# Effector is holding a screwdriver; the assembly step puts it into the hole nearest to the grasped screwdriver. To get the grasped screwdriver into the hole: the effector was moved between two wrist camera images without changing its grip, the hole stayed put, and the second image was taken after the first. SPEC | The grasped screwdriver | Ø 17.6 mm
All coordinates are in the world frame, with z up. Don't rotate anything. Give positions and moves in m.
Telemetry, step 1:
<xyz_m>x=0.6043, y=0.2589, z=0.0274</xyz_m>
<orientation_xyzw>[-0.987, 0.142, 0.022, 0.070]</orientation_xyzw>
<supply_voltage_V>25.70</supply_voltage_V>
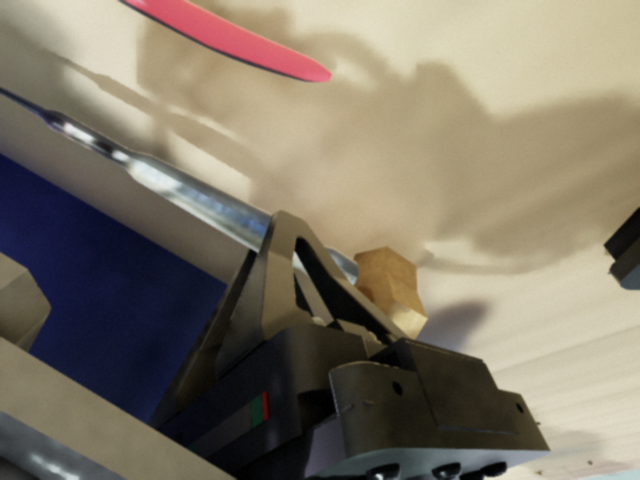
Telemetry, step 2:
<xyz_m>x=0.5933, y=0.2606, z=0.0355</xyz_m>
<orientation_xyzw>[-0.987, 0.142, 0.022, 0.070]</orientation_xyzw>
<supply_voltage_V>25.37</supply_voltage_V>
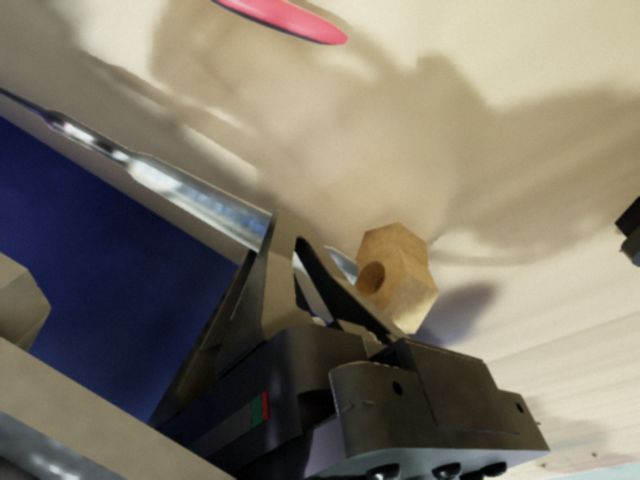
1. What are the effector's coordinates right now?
x=0.5933, y=0.2606, z=0.0355

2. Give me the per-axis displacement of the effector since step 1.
x=-0.0110, y=0.0017, z=0.0081

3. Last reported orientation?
[-0.987, 0.142, 0.022, 0.070]
